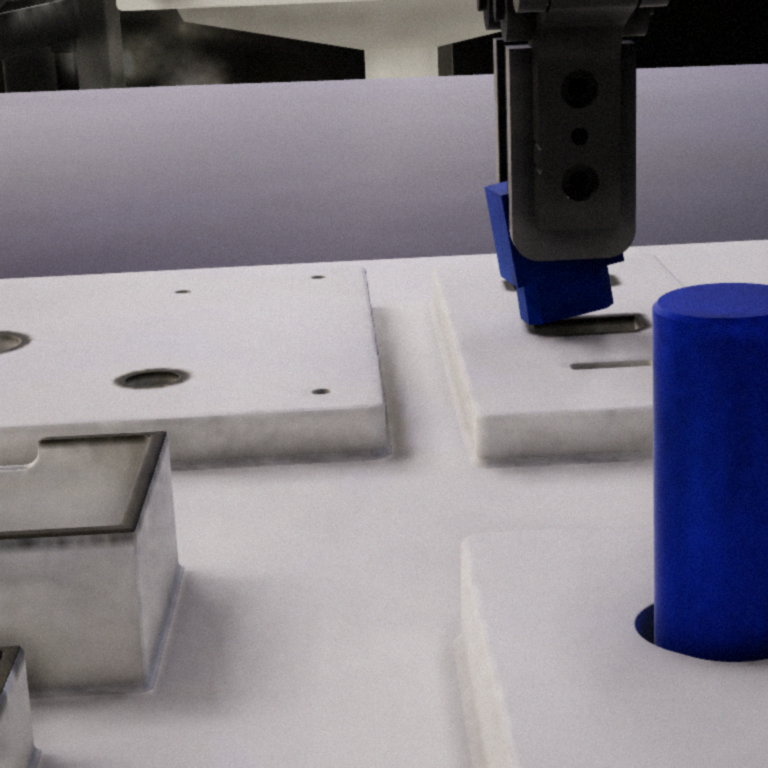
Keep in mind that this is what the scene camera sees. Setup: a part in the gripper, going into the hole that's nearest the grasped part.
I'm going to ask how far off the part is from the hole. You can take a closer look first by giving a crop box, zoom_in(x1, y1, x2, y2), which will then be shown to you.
zoom_in(420, 190, 650, 420)
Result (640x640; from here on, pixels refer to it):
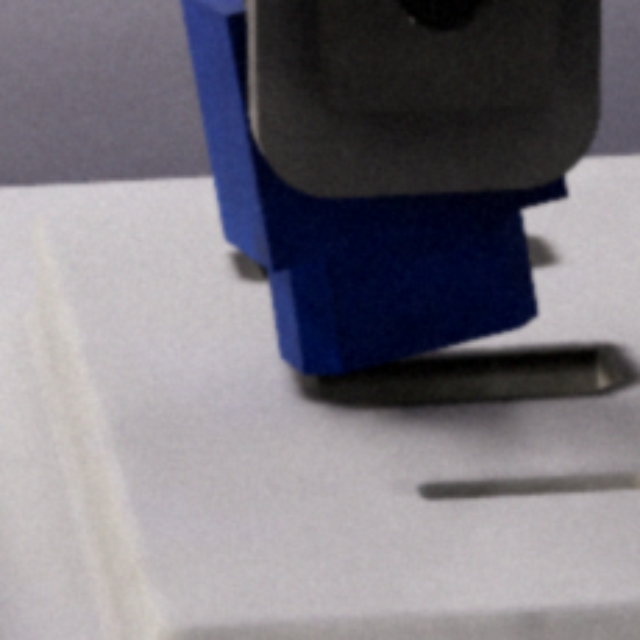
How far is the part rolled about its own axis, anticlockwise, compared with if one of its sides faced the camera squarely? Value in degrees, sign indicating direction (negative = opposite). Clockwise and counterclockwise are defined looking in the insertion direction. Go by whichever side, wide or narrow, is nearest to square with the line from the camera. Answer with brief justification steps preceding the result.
Across its bottom, its midline runs from (296, 370) to (530, 311)
Square to the camera, that would run from (291, 361) to (537, 318)
So it's rolled about 15° anticlockwise
Answer: +15
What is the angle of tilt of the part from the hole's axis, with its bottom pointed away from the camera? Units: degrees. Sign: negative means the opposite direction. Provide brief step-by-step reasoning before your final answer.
If it were straight, the part would be seen about 76° from end-on
It's seen about 74° from end-on
Its tail end leans 76 - 74 = 2° nearer to the camera, so its bottom points further from the camera
Answer: +2
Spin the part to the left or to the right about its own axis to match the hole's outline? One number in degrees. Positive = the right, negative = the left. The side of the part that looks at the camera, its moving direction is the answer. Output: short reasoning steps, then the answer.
Across its bottom, its midline runs from (296, 370) to (530, 311)
Matched to the hole, that would run from (292, 365) to (535, 315)
So it's rolled about 10° to the right
Answer: -10
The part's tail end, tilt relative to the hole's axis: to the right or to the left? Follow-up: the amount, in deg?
8° left
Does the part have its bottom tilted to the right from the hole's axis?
yes
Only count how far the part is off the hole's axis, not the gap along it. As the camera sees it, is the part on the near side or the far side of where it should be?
the near side
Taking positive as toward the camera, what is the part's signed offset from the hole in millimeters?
+3.0 mm
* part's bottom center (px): (413, 340)
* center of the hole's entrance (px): (467, 376)
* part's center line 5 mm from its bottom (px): (401, 269)
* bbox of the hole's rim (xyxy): [316, 349, 616, 402]
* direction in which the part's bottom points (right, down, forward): [0.19, 0.94, 0.29]
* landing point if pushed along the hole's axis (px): (414, 387)
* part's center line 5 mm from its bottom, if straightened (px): (412, 267)
